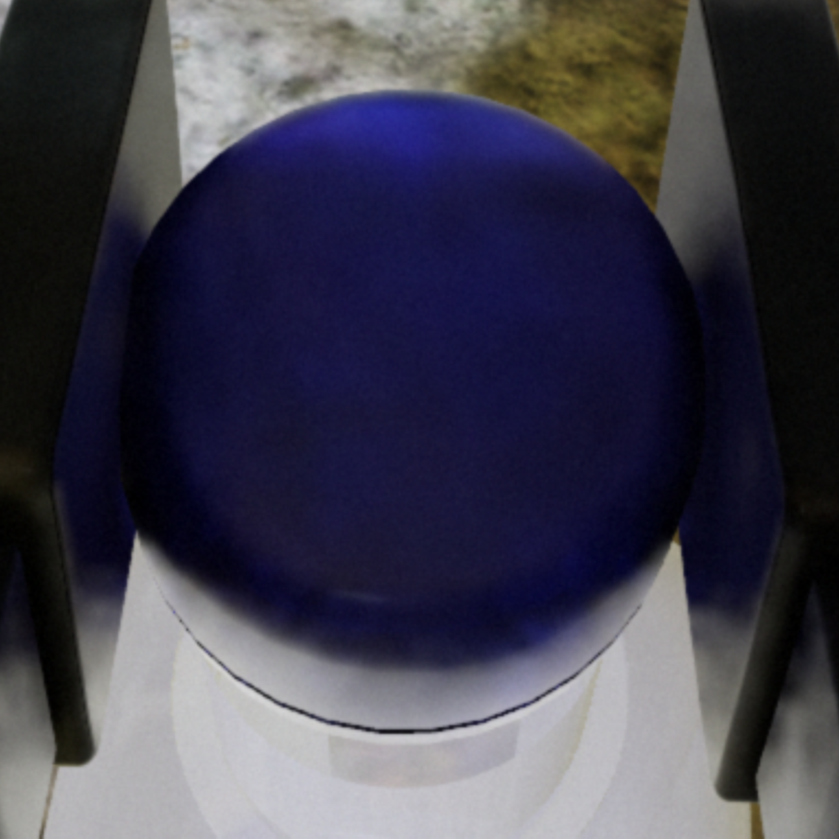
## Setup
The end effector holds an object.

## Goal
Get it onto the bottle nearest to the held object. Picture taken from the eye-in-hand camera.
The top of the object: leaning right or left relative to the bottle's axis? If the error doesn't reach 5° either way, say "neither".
neither
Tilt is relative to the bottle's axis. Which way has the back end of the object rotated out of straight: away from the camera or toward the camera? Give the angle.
Toward the camera, 8°
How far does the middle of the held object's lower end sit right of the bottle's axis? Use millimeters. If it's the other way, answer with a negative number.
0
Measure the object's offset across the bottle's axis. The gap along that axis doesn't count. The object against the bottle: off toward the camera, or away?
away
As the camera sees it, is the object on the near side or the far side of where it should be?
the far side
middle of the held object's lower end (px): (405, 467)
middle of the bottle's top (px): (402, 568)
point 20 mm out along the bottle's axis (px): (407, 411)
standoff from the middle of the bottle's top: 9 mm
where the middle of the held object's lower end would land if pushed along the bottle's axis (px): (403, 529)
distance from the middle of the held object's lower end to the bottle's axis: 3 mm
